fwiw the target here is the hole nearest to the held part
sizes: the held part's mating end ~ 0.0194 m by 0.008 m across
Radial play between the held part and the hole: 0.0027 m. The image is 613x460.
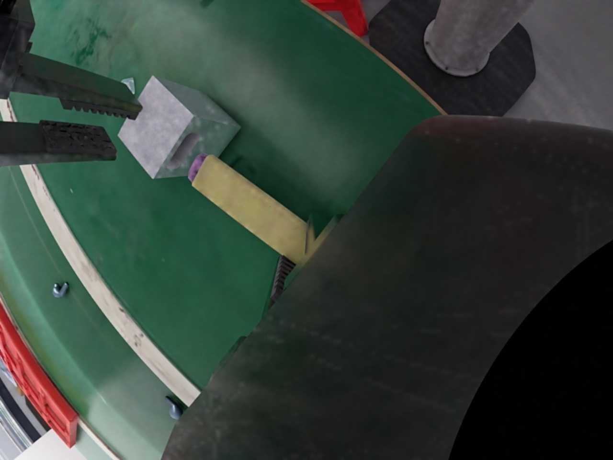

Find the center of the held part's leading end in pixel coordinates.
[194, 164]

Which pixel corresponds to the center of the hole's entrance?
[183, 151]

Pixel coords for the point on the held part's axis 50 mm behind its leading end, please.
[269, 220]

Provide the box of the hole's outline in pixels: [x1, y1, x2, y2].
[166, 132, 200, 168]

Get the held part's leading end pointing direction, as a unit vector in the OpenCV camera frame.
[-0.80, -0.59, 0.02]

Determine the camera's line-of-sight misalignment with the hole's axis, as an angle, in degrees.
61°

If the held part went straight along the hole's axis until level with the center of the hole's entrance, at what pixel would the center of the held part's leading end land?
[181, 150]

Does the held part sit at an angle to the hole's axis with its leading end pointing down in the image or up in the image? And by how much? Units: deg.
down, 8°

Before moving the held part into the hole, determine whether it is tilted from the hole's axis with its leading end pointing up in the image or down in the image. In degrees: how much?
down, 8°

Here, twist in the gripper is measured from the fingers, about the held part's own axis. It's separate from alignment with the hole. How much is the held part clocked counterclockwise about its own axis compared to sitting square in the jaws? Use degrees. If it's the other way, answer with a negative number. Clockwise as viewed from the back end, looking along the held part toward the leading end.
-1

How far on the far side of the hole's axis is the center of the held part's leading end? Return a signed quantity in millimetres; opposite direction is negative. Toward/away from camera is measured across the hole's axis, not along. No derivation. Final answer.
-1.8

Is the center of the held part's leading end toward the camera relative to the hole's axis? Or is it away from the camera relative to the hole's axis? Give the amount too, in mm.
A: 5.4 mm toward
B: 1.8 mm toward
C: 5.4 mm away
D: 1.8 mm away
B
